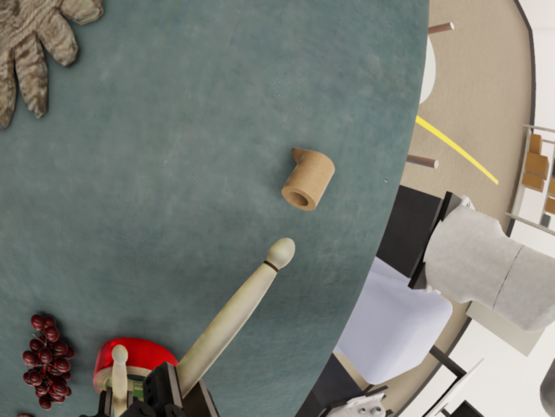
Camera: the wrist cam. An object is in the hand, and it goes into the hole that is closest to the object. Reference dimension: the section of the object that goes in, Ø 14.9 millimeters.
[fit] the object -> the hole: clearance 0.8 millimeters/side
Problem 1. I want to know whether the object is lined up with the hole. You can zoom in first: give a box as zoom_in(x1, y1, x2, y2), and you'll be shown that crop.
zoom_in(220, 170, 390, 340)
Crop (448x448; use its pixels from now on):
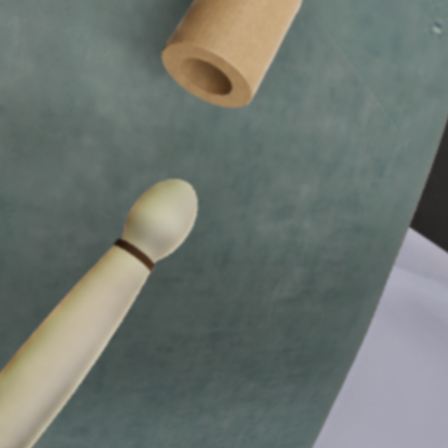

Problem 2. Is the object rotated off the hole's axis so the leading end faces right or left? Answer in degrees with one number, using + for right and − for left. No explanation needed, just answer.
7

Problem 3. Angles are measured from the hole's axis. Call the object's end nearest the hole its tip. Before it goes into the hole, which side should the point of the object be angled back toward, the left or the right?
It should be angled back toward the left.

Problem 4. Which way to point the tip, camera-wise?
Away from the camera.

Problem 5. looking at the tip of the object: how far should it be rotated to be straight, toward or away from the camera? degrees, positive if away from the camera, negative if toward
+2°

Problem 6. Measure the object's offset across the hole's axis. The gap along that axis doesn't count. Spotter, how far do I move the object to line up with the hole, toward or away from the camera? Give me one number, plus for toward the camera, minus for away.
-9.8 mm

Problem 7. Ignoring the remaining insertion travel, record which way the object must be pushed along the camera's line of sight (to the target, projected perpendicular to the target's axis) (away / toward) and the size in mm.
Away, 9.8 mm
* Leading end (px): (187, 183)
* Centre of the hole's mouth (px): (205, 76)
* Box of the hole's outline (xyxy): [180, 57, 232, 95]
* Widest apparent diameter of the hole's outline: 58 px
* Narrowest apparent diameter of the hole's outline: 27 px
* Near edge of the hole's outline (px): (212, 64)
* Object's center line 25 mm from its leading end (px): (127, 264)
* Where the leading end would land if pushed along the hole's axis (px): (244, 79)
